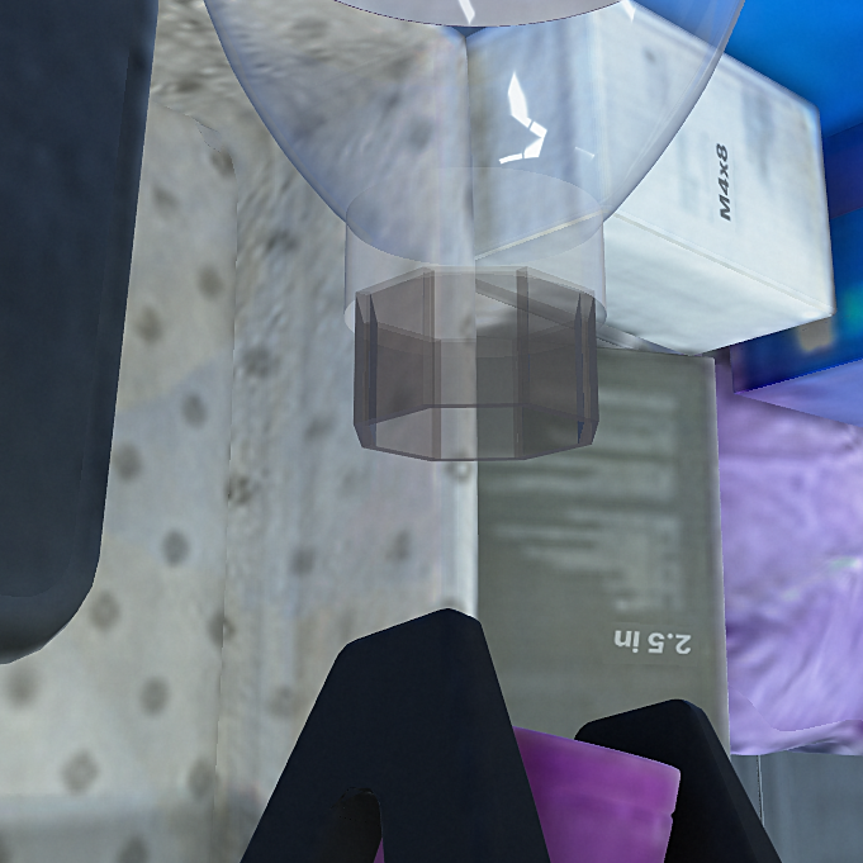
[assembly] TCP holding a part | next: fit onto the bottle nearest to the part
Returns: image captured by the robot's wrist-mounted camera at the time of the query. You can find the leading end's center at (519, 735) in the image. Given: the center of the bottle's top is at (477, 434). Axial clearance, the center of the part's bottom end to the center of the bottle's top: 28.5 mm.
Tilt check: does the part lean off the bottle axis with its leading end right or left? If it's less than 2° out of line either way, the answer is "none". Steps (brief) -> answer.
Leading end at (519, 735)
10 mm back along its center line: (494, 849)
If it were straight, that would be at (520, 851)
The difference has a component of 26.0 px left
At about 11.22 px/mm, that's 26.0 / 11.22 = 2.3 mm
Its rear end leans asin(2.3 / 10) = 13° that way, so its leading end points right
Answer: right
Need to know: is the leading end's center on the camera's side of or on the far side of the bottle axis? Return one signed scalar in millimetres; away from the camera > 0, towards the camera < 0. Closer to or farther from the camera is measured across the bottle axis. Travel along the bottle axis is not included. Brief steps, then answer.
Leading end at (519, 735), bottle at (477, 434)
Gap along the axis ≈ 28.5 mm
Pushed straight on, it lands at (514, 433)
Its miss has a component of 1.1 px towards the camera
Scale that way ≈ 2.47 px/mm
Offset = 1.1 / 2.47 = 0.4 mm
Answer: -0.4
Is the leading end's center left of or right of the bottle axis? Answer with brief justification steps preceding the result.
Leading end at (519, 735), bottle at (477, 434)
Gap along the axis ≈ 28.5 mm
Pushed straight on, it lands at (514, 433)
Its miss has a component of 36.8 px right
Scale that way ≈ 10.3 px/mm
Offset = 36.8 / 10.3 = 3.6 mm
Answer: right
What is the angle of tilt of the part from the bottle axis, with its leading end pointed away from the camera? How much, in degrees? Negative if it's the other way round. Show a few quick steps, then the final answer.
If it were straight, the part would be seen about 88° from end-on
It's seen about 87° from end-on
Its rear end leans 88 - 87 = 1° towards the camera, so its leading end points away from the camera
Answer: 1
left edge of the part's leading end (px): (357, 700)
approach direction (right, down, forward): [-0.03, -0.96, 0.29]
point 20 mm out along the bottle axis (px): (479, 643)
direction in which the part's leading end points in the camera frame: [0.20, -0.93, 0.31]
